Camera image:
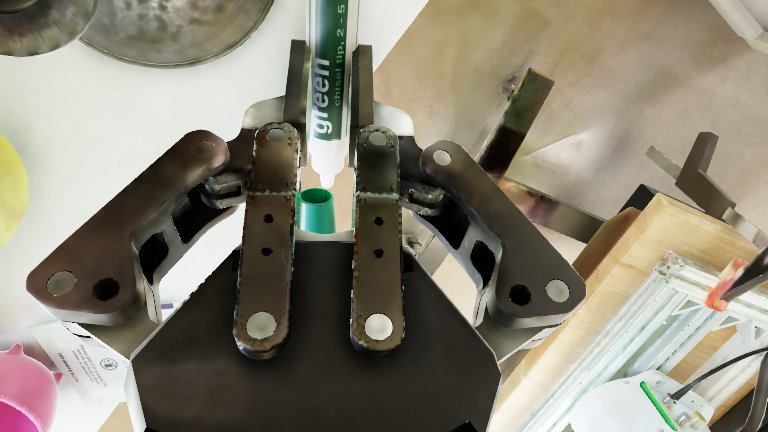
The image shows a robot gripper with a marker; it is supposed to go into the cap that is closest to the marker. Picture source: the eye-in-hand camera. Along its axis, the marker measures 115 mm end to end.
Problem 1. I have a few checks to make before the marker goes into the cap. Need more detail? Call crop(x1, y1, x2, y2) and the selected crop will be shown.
crop(270, 120, 390, 240)
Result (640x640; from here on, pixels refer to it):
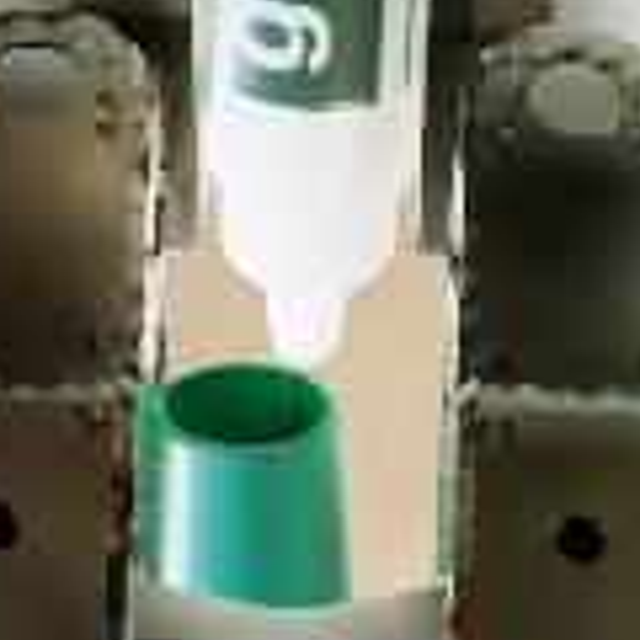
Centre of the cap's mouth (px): [245, 405]
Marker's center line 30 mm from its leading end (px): [315, 48]
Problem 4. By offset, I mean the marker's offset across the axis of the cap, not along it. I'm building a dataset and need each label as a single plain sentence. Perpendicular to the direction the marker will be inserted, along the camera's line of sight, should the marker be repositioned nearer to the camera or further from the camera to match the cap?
It should be repositioned further from the camera.
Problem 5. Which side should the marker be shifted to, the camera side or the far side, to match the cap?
The far side, 2.1 mm.
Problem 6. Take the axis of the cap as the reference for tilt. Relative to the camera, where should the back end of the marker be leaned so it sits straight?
Away from the camera
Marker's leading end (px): [303, 362]
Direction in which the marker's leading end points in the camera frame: [-0.11, 0.70, 0.70]
